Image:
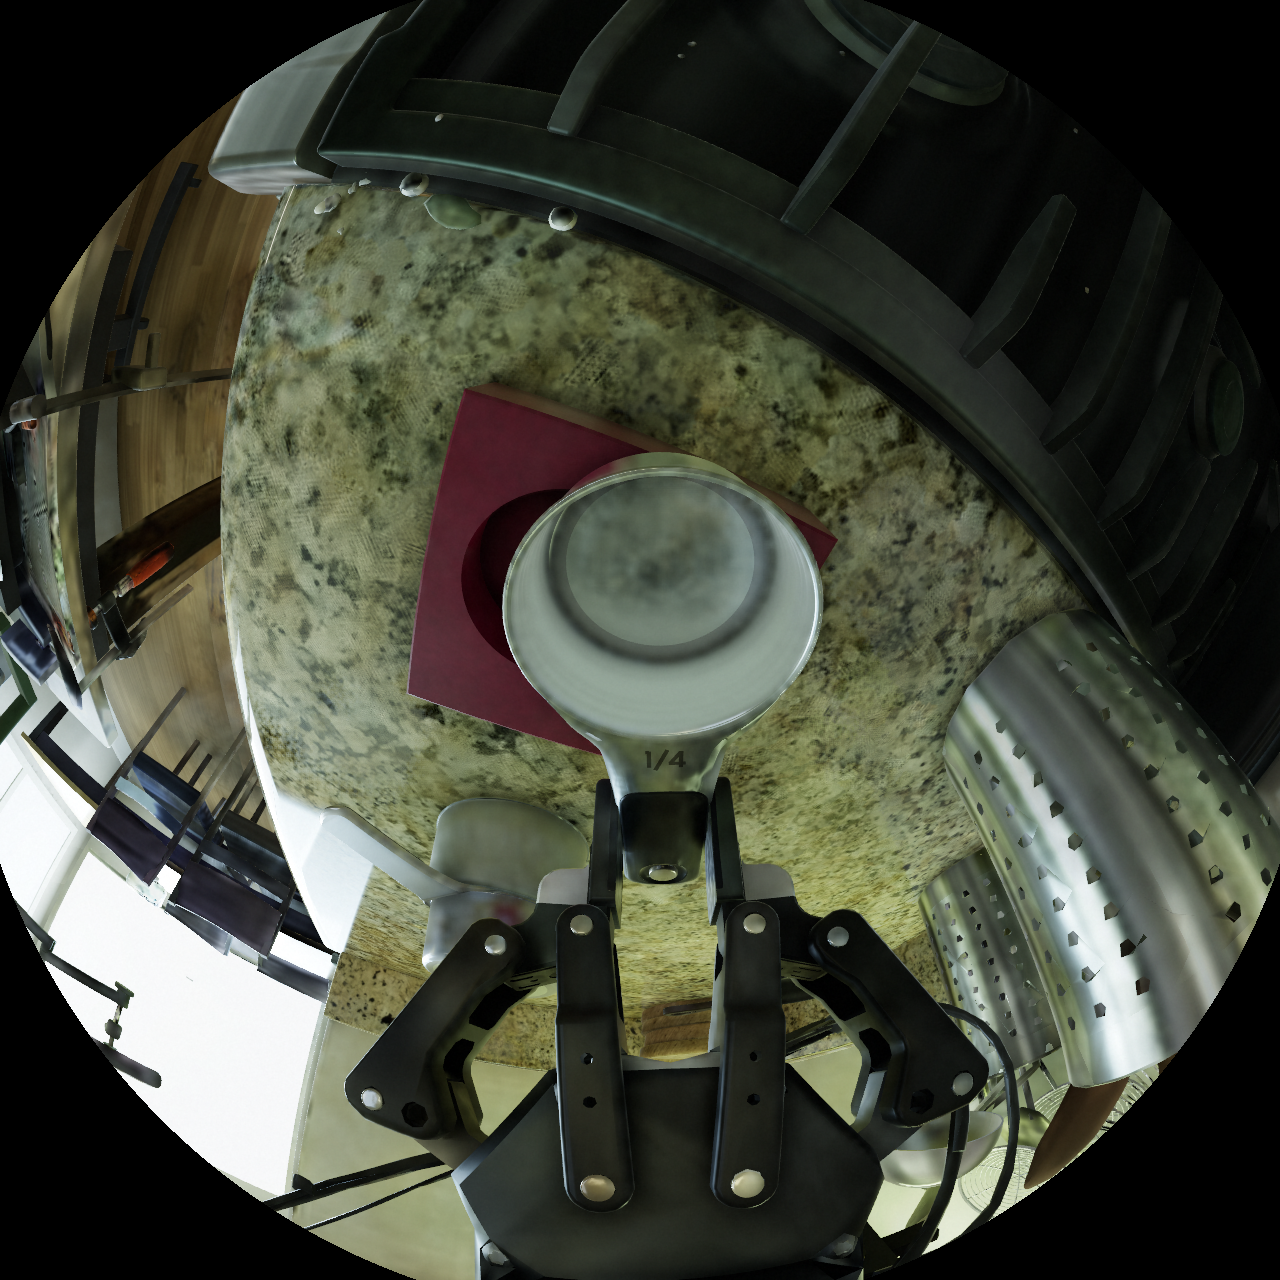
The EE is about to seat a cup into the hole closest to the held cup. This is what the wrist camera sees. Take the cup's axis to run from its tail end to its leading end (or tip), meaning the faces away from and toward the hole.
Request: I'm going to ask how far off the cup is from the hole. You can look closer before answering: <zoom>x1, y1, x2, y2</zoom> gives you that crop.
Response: <zoom>390, 180, 1140, 930</zoom>
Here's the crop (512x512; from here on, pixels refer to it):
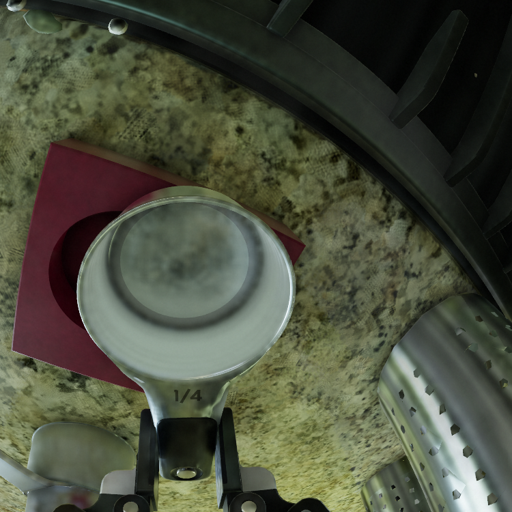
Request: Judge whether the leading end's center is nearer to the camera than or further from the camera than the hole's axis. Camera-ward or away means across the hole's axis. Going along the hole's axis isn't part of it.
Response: Nearer
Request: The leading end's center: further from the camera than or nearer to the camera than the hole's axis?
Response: Nearer
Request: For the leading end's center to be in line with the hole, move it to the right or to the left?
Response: Left
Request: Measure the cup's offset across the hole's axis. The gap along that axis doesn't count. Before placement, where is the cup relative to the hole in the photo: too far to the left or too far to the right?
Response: It's too far to the right.
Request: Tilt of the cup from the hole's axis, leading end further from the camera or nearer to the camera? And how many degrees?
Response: Nearer, 1°
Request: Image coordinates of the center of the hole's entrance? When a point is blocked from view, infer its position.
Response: [119, 282]
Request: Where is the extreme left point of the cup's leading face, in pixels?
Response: [104, 254]
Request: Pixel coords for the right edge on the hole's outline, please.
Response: [192, 291]
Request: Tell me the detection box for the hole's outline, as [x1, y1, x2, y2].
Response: [48, 211, 192, 340]
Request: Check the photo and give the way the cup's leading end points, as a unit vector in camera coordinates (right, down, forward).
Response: [0.01, -0.58, 0.82]
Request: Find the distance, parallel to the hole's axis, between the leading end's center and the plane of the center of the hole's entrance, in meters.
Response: 0.0116 m
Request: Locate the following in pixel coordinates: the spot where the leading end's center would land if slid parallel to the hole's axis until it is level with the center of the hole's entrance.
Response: [183, 250]
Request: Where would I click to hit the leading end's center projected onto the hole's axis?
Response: [114, 298]
